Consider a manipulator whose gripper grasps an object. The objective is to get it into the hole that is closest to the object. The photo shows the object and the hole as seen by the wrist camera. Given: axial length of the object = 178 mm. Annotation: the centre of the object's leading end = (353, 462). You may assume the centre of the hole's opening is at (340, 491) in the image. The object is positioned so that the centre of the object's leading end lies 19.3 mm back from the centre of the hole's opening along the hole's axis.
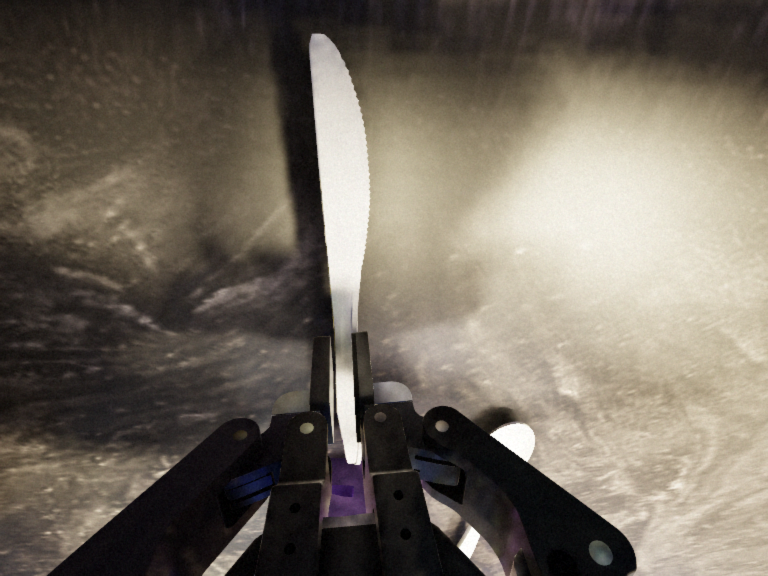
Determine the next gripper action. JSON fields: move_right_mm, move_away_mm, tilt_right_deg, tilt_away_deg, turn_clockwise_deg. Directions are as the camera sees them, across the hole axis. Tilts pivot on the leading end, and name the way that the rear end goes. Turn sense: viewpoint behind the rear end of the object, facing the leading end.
{"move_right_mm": -4.2, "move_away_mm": -2.3, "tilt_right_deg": 8, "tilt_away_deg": 2, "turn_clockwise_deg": 0}
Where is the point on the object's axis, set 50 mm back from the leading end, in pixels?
(350, 384)
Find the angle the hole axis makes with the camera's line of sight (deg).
36°
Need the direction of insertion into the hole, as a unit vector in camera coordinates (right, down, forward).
[-0.15, 0.88, 0.45]
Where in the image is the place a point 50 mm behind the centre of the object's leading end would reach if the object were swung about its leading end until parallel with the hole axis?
(366, 383)
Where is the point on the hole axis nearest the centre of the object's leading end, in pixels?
(344, 464)
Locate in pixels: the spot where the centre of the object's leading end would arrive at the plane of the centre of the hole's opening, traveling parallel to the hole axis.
(349, 488)
